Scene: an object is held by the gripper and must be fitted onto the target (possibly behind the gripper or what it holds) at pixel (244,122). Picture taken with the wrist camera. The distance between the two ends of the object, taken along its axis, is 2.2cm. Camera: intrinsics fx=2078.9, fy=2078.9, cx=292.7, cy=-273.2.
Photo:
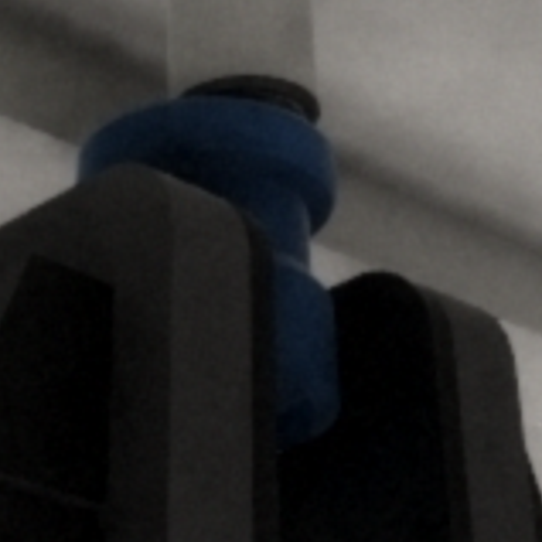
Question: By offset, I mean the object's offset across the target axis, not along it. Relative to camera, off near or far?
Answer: Far

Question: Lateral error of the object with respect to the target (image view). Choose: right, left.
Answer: Left

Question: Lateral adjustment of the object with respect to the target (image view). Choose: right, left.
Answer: Right

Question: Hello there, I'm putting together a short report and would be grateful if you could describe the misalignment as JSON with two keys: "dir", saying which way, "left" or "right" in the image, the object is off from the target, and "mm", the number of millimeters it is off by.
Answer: {"dir": "left", "mm": 2.2}
